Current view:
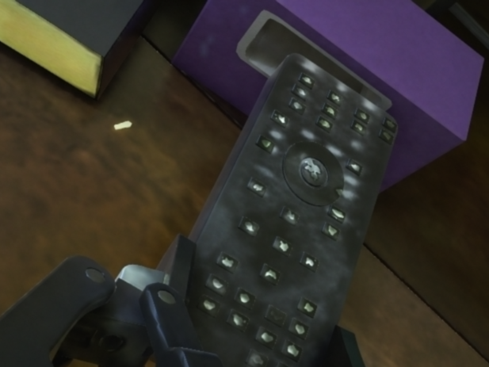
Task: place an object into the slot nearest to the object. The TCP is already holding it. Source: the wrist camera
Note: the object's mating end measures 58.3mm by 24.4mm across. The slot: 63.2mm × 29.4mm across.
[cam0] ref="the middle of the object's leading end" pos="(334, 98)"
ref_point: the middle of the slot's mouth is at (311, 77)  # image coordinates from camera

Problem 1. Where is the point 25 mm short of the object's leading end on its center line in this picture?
(317, 139)
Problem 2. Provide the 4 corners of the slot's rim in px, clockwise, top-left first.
(270, 15), (385, 100), (346, 131), (240, 55)
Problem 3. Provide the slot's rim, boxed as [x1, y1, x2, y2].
[240, 15, 385, 131]
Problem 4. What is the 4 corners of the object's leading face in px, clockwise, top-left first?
(296, 49), (398, 118), (367, 141), (272, 77)
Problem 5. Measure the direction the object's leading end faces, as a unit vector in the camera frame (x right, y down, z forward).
[0.36, -0.77, 0.52]
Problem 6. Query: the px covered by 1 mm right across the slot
2.2
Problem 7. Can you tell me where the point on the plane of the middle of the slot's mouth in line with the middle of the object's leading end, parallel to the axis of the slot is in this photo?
(340, 83)
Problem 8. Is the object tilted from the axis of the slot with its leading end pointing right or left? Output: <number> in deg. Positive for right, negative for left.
-1
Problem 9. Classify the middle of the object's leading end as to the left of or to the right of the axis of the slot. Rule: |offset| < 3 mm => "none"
right
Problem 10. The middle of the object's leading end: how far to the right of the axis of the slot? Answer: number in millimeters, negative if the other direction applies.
13.2
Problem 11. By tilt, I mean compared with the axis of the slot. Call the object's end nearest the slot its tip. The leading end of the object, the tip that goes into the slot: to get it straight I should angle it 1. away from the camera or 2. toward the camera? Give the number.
1
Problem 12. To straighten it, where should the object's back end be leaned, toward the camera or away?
It should be leaned toward the camera.
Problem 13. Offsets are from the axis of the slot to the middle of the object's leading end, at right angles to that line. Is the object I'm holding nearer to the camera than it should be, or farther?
It's nearer than it should be.
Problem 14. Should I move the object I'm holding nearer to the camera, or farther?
I should move it farther.
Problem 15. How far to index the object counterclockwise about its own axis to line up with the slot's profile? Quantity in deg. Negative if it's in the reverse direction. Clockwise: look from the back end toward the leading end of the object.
-1
